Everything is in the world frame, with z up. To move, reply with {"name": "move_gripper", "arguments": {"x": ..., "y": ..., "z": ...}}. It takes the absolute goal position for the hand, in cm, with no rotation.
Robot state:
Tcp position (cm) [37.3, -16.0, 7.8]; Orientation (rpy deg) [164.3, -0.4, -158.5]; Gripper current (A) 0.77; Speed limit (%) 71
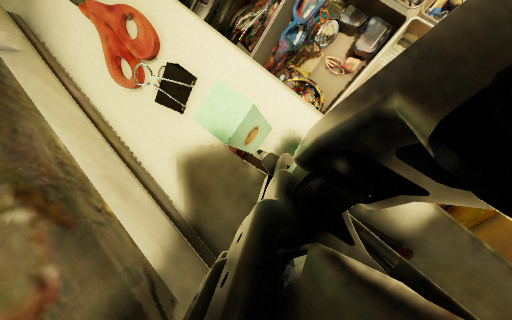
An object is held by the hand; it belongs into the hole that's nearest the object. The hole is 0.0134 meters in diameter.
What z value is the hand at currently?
7.8 cm
